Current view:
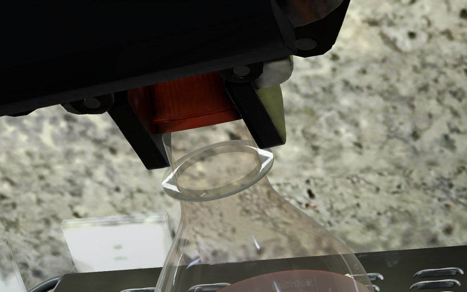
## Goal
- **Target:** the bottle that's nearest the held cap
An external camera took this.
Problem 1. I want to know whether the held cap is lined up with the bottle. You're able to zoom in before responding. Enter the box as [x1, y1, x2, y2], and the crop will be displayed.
[120, 40, 330, 250]
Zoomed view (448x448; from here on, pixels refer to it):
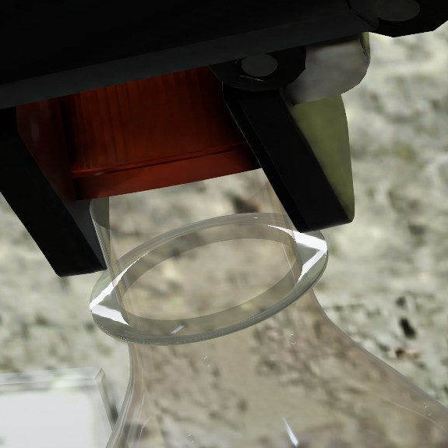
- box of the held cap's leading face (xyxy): [75, 158, 294, 200]
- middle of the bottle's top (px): (206, 270)
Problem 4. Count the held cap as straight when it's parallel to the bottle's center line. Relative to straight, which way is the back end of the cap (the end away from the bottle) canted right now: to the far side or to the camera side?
Far side
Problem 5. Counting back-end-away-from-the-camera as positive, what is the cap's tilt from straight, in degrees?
22 degrees
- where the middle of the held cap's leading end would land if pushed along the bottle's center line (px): (211, 267)
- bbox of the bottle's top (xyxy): [88, 209, 325, 335]
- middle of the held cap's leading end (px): (184, 179)
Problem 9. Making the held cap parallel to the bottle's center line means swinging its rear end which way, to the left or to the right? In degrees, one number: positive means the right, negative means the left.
-6
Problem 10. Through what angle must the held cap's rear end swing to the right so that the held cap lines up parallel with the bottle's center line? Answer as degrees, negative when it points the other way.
-6
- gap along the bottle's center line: 13.6 mm
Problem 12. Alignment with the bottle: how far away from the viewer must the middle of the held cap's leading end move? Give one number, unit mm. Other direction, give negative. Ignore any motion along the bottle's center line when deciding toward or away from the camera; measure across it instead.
-0.4
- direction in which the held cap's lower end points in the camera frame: [0.18, 0.98, 0.06]
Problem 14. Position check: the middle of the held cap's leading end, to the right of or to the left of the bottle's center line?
right
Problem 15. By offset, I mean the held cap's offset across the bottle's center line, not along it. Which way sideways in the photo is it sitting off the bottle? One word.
right
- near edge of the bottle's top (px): (222, 324)
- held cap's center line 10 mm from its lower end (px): (170, 104)
